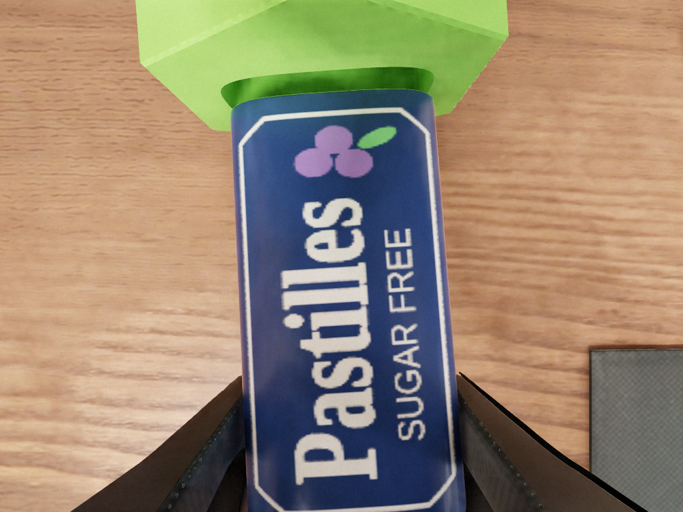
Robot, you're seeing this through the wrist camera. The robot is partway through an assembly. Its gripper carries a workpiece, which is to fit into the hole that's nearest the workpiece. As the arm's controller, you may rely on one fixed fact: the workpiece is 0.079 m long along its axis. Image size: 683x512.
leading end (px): [332, 113]
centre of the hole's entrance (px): [328, 94]
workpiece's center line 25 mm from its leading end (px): [339, 231]
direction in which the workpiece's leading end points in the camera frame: [-0.06, -1.00, 0.07]
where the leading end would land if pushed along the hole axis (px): [331, 97]
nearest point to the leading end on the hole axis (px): [329, 110]
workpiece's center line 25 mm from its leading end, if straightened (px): [340, 232]
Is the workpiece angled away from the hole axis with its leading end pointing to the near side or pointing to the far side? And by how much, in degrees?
4° to the far side
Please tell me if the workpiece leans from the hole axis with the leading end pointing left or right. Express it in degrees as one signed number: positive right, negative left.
0
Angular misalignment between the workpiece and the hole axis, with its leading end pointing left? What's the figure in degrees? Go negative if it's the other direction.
0
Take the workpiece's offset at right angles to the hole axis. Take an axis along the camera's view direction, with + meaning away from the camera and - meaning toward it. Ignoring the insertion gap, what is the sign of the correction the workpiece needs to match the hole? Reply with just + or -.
-
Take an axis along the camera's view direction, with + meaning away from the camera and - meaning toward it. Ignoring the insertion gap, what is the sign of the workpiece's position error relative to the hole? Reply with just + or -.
+
